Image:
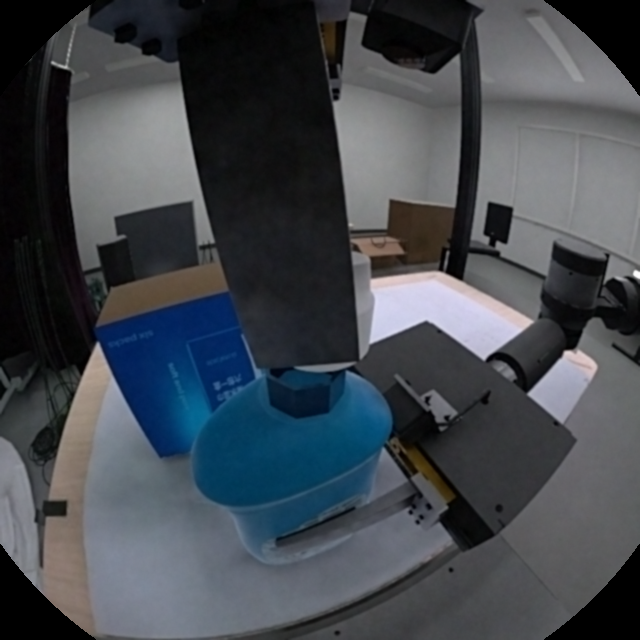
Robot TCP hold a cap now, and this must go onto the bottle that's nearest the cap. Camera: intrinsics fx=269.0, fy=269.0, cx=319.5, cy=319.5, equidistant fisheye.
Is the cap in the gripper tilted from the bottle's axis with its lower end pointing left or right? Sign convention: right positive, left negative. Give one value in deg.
1
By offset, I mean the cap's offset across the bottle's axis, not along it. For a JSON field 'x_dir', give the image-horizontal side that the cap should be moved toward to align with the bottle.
left
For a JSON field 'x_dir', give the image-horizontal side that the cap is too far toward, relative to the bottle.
right
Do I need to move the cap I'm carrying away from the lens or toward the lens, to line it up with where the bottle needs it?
I need to move it toward the lens.
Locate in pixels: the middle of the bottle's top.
(303, 360)
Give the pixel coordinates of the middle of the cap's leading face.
(320, 339)
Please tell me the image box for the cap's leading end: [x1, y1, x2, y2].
[271, 316, 369, 371]
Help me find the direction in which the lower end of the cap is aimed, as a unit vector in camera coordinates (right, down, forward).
[0.01, 0.87, 0.49]
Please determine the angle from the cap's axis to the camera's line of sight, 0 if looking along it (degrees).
56 degrees
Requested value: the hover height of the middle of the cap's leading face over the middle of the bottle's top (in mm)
4 mm
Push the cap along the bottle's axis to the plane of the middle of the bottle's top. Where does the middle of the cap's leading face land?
(319, 350)
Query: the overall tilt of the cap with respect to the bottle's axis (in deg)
1 degree
